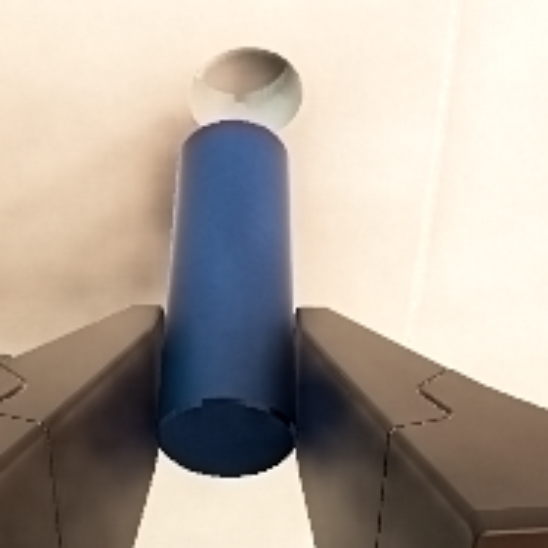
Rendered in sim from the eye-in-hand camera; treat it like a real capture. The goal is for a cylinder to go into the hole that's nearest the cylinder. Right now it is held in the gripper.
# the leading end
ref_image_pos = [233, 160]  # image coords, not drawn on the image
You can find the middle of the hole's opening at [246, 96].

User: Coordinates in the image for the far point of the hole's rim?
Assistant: [251, 142]
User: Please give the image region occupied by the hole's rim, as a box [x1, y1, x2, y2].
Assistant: [189, 48, 301, 142]
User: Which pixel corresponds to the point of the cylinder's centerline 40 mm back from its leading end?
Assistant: [228, 380]
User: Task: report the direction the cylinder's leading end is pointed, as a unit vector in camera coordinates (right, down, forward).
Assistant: [0.02, -0.59, 0.80]
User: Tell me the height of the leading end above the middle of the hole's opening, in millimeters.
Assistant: 9 mm
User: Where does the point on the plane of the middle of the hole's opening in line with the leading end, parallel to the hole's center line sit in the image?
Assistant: [229, 125]
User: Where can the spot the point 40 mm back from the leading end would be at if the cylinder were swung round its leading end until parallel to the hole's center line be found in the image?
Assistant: [257, 363]
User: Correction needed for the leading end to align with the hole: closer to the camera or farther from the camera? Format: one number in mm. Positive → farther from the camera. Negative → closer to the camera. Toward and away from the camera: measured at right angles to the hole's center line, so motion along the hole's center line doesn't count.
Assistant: -5
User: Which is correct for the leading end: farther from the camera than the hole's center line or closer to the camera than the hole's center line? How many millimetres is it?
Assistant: farther, 5 mm
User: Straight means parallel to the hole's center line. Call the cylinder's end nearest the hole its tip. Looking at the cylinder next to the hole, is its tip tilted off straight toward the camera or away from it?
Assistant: Its tip is tilted off toward the camera.
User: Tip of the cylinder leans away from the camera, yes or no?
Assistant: No
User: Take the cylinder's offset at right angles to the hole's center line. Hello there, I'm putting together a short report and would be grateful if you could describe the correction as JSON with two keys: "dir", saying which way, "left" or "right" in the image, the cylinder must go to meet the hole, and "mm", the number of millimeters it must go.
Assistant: {"dir": "right", "mm": 3}
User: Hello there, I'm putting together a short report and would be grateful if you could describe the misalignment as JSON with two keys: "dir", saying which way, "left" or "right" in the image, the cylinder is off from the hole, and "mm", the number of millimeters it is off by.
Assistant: {"dir": "left", "mm": 3}
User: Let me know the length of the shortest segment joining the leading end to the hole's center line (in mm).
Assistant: 6 mm
